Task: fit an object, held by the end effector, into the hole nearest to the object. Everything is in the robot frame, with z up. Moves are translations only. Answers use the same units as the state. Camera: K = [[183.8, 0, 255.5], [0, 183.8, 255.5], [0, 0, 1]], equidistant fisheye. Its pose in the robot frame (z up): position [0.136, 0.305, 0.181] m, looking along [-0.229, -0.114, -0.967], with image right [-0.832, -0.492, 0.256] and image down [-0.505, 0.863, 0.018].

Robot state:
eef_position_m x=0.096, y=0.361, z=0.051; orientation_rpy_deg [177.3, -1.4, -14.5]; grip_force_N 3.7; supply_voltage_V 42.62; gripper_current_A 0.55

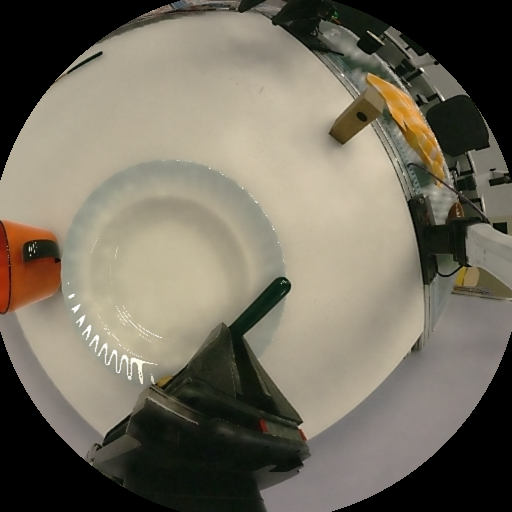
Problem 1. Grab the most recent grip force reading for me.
3.7 N
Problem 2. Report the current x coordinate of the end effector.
0.096 m
